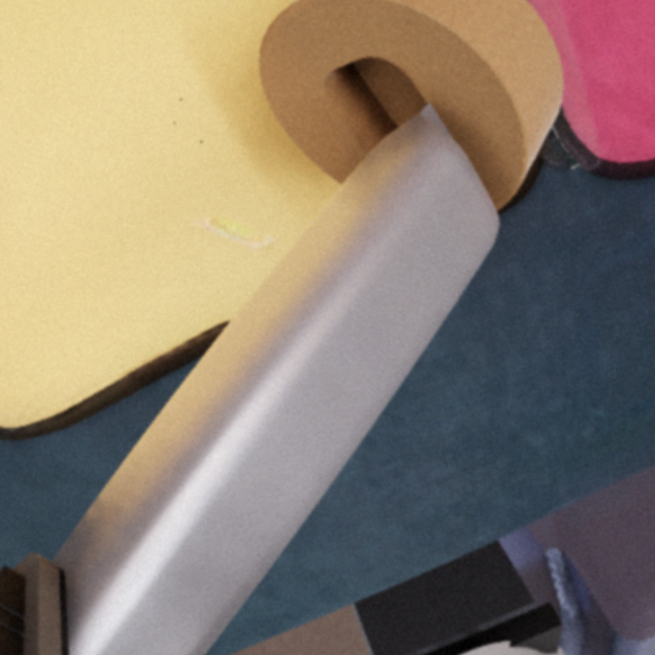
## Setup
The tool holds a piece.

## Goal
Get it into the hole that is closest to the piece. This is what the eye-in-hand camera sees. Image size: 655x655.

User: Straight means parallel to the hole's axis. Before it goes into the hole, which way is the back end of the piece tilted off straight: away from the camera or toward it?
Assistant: The back end is tilted 3° away from the camera.
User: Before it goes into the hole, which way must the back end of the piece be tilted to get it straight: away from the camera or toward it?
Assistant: The back end must be tilted 3° toward the camera.
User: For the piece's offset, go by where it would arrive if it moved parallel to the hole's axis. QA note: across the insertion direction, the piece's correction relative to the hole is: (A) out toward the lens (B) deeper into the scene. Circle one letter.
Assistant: B
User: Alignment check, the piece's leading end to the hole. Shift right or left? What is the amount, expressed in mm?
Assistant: left, 23 mm
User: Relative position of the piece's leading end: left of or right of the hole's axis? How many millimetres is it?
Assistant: right, 23 mm
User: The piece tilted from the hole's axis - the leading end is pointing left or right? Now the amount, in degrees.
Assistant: right, 2°
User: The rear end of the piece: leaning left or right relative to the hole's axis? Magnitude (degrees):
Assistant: left, 2°
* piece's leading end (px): (463, 156)
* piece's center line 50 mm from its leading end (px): (375, 274)
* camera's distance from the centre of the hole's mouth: 18.7 cm
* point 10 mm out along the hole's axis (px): (371, 135)
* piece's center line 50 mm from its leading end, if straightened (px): (385, 274)
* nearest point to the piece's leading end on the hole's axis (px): (381, 123)
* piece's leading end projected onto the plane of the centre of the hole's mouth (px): (467, 150)
